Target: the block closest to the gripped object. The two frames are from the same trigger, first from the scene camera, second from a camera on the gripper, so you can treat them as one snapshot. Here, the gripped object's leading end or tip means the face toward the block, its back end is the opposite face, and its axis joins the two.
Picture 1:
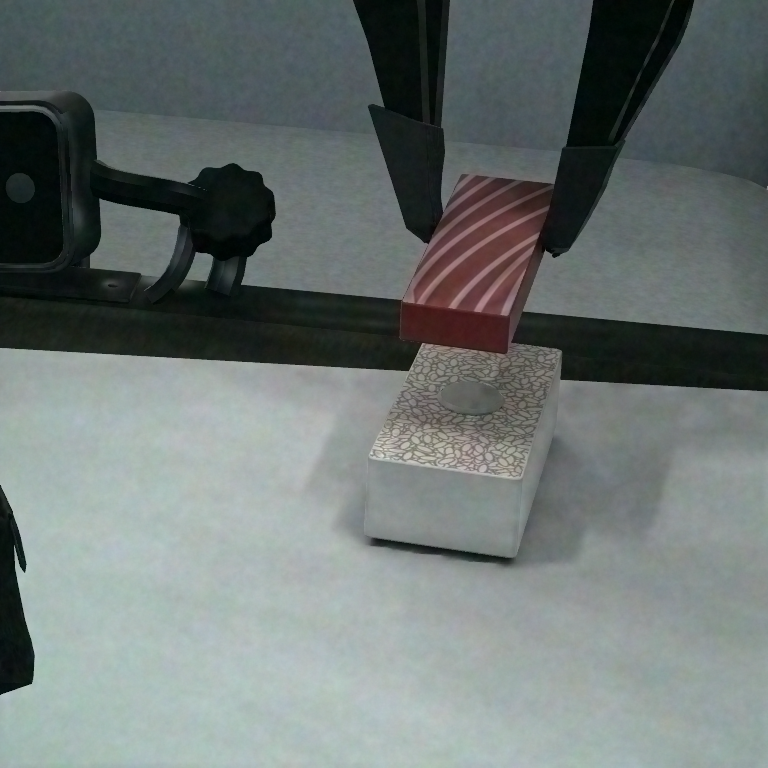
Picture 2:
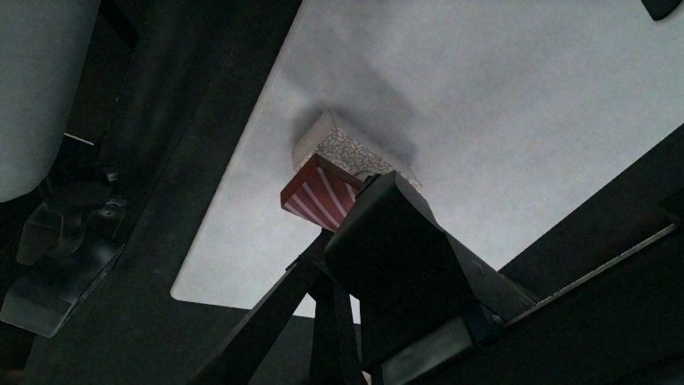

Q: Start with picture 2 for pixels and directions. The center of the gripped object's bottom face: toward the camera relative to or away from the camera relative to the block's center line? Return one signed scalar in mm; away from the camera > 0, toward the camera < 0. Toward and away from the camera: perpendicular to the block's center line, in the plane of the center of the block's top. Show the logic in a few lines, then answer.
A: Picture 2: leading end at (361, 208), block at (363, 183)
Picture 1: leading end at (481, 278), block at (471, 395)
Let g be the gap along the axis, d the offset away from picture 2's camera, and s the offset to the right in picture 2
s ≈ -5.6 mm
In picture 2 it looks 10.7 mm out along the axis: 0.65 g + 0.76 d + 0.02 s = 10.7
In picture 1 it looks 27.5 mm out along the axis: 0.9 g - 0.35 d - 0.27 s = 27.5
Solving: g = 25.8 mm, d = -7.9 mm
=> -7.9
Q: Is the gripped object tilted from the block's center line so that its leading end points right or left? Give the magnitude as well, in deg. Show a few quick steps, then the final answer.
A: Leading end at (361, 208)
10 mm back along its center line: (367, 224)
If it were straight, that would be at (367, 223)
The difference has a component of 0.2 px right
At about 2.24 px/mm, that's 0.2 / 2.24 = 0.1 mm
Its back end leans asin(0.1 / 10) = 1° that way, so its leading end points left
=> left, 1°
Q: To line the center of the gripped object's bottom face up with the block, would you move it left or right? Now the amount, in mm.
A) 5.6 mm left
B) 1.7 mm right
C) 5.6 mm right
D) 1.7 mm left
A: C
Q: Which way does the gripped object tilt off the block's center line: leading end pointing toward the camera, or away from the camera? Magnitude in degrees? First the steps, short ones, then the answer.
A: If it were straight, the gripped object would be seen about 45° from end-on
It's seen about 46° from end-on
Its back end leans 46 - 45 = 1° away from the camera, so its leading end points toward the camera
=> toward, 1°
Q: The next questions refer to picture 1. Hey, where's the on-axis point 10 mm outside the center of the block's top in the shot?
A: (474, 356)
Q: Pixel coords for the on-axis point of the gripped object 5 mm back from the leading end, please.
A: (482, 258)
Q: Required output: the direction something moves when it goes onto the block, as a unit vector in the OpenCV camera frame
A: [-0.05, 0.90, 0.43]
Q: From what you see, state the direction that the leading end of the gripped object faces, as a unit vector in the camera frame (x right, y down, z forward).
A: [-0.04, 0.89, 0.46]
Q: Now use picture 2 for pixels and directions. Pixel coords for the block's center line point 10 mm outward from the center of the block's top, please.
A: (368, 194)
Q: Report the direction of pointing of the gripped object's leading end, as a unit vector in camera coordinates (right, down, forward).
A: [-0.21, -0.64, 0.74]
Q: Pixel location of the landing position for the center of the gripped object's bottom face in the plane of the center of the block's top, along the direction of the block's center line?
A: (349, 176)
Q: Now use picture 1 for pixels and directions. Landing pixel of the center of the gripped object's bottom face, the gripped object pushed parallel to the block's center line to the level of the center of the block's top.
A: (474, 377)
